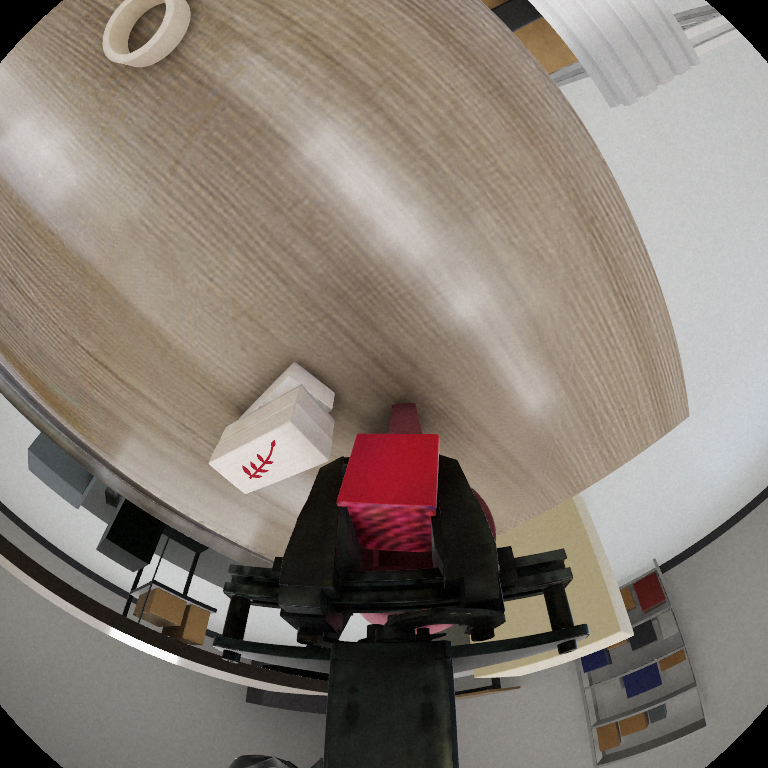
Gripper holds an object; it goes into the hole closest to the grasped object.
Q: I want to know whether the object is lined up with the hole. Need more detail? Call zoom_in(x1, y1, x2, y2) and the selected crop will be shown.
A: zoom_in(330, 430, 500, 600)
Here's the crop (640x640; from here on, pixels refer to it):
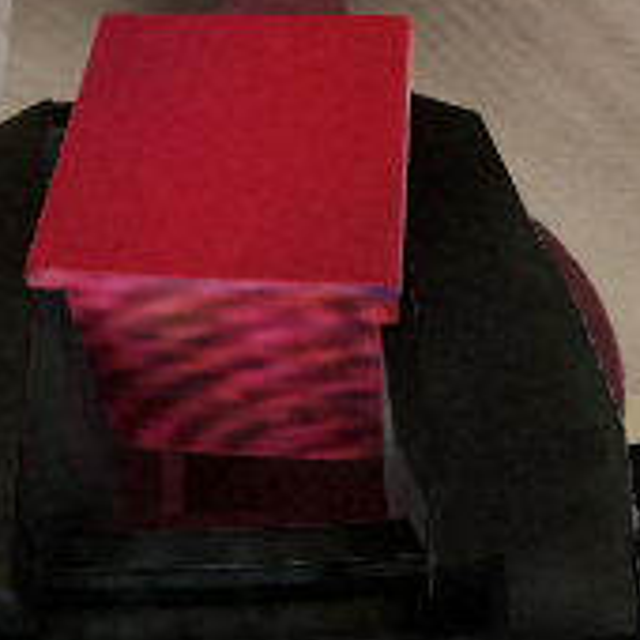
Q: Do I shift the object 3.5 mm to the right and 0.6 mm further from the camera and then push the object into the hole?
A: Not yet. Twist the object 8 degrees anticlockwise, as seen from its rear end. Then make that move, and slide it straight in.
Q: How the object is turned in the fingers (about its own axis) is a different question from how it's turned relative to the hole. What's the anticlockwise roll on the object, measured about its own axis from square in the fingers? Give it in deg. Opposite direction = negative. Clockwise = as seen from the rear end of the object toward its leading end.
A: -8
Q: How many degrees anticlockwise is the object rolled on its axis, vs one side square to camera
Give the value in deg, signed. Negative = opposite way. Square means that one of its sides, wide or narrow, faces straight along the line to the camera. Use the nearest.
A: -14
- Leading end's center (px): (260, 326)
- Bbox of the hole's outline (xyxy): [160, 256, 456, 515]
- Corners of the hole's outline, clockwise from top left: (168, 275), (426, 256), (456, 496), (160, 515)
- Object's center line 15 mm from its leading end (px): (246, 233)
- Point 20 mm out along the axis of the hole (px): (291, 276)
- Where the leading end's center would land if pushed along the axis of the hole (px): (270, 390)
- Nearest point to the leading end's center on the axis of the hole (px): (295, 317)
